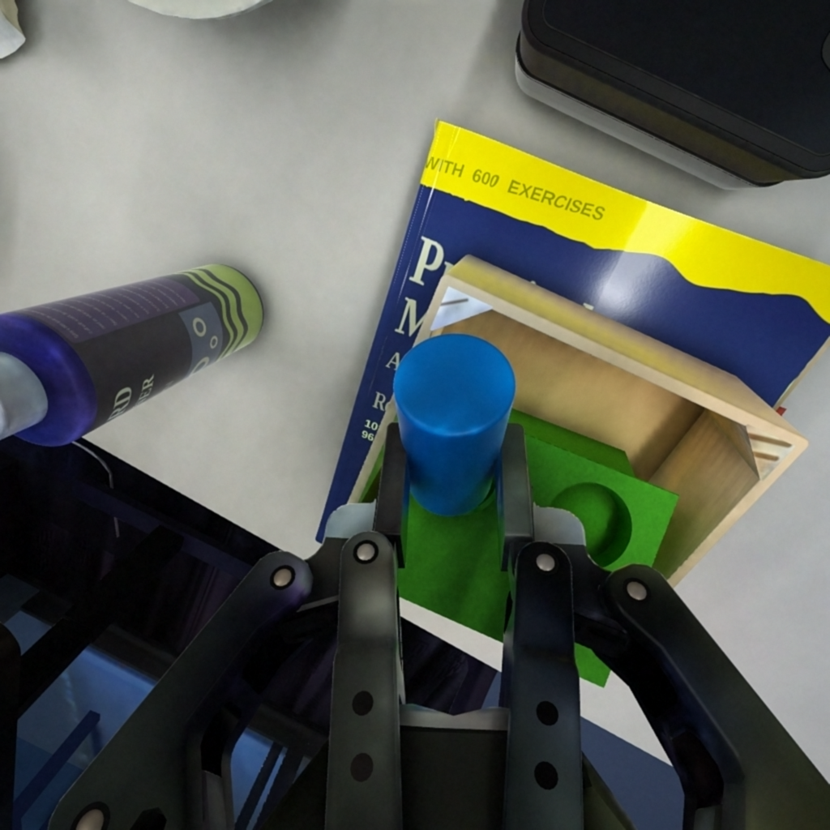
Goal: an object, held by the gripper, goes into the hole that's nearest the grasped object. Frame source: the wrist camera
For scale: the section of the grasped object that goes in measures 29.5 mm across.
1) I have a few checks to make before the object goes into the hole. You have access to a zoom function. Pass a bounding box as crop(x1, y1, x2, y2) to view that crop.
crop(340, 270, 710, 640)
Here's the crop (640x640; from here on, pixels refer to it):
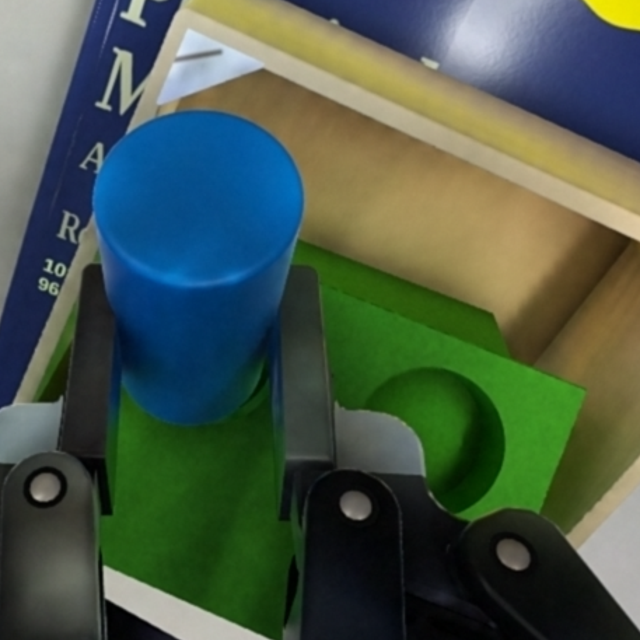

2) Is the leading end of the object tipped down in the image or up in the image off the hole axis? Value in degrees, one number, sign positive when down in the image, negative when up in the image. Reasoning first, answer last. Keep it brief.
Leading end at [189, 355]
50 mm back along its center line: [194, 224]
If it were straight, that would be at [187, 379]
The difference has a component of 154.7 px up in the image
At about 6.99 px/mm, that's 154.7 / 6.99 = 22.1 mm
Its tail end leans asin(22.1 / 50) = 26° that way, so its leading end points down in the image
Answer: 26

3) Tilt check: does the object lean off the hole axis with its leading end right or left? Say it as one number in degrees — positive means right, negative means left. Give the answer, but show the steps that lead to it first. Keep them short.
Leading end at [189, 355]
50 mm back along its center line: [194, 224]
If it were straight, that would be at [187, 379]
The difference has a component of 7.8 px right
At about 6.99 px/mm, that's 7.8 / 6.99 = 1.1 mm
Its tail end leans asin(1.1 / 50) = 1° that way, so its leading end points left
Answer: -1

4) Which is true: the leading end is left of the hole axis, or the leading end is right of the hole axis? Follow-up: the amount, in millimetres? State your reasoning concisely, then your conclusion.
Leading end at [189, 355], hole at [209, 351]
Gap along the axis ≈ 6.8 mm
Pushed straight in, it lands at [189, 353]
Its miss has a component of 19.8 px left
Scale that way ≈ 4.84 px/mm
Offset = 19.8 / 4.84 = 4.1 mm
Answer: 4.1 mm left
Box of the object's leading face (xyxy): [116, 289, 262, 427]
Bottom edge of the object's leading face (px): [190, 427]
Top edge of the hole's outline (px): [209, 278]
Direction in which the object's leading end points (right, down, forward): [0.05, 0.49, 0.87]
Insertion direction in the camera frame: [0.08, 0.06, 1.00]
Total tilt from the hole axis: 26°
